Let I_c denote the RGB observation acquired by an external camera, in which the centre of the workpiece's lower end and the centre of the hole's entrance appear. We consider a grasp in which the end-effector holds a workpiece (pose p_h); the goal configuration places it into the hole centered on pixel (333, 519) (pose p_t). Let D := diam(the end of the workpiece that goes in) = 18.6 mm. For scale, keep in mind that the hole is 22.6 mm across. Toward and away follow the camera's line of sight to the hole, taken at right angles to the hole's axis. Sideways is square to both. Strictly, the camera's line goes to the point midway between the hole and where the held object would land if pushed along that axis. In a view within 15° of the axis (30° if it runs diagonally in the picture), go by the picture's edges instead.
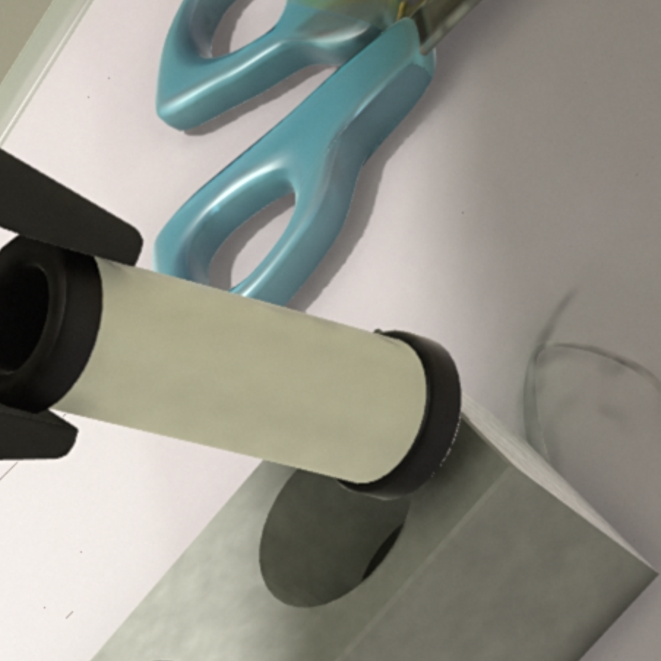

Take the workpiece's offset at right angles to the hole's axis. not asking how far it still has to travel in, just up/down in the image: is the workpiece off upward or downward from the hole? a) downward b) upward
b
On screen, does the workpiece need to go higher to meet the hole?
No
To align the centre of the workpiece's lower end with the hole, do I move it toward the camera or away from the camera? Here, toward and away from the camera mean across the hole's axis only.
away
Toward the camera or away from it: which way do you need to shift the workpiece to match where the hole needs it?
Away
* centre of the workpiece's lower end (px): (405, 419)
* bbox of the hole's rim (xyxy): [259, 432, 412, 607]
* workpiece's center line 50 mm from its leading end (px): (49, 312)
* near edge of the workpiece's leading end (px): (453, 450)
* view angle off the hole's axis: 50 degrees
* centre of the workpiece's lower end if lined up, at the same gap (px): (304, 498)
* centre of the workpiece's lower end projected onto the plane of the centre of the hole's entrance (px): (435, 441)
